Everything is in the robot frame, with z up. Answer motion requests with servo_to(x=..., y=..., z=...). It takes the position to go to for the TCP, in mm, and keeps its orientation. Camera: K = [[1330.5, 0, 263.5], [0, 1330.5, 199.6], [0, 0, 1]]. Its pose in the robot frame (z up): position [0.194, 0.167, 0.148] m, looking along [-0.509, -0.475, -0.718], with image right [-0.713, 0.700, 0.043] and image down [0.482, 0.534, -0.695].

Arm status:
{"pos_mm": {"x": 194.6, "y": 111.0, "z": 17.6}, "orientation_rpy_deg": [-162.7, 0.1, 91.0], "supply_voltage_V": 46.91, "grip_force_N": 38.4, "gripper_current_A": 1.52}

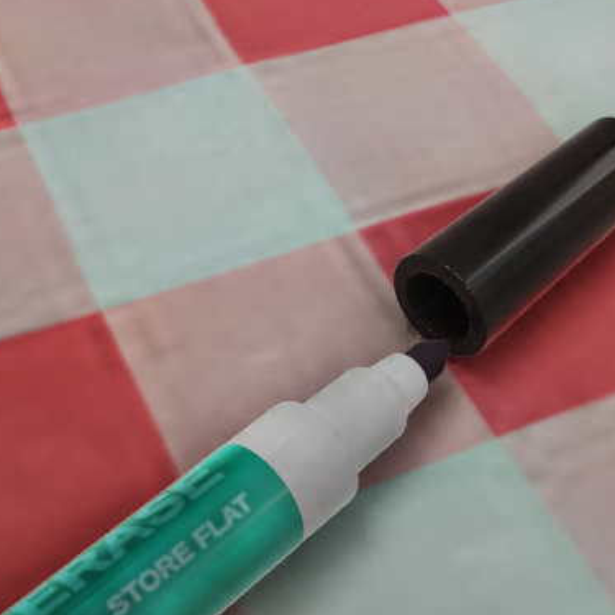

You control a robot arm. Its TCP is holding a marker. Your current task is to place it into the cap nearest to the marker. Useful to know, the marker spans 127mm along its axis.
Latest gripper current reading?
1.52 A
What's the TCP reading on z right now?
17.6
